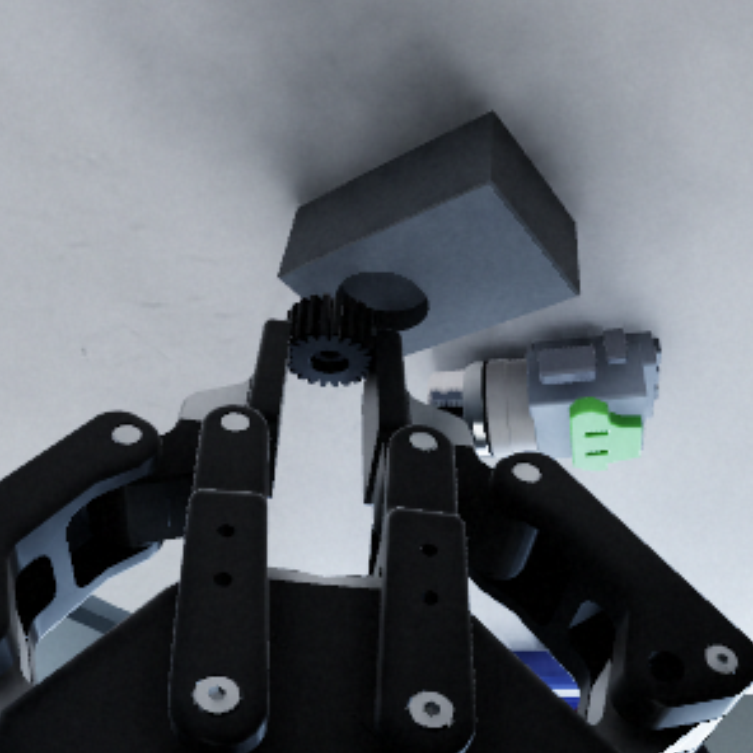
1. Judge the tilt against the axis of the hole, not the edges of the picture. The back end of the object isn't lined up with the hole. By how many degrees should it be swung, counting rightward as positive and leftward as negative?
-5.7°
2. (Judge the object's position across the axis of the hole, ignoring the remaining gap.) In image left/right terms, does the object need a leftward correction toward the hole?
No
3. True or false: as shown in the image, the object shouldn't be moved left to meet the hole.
True
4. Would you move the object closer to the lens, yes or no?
No
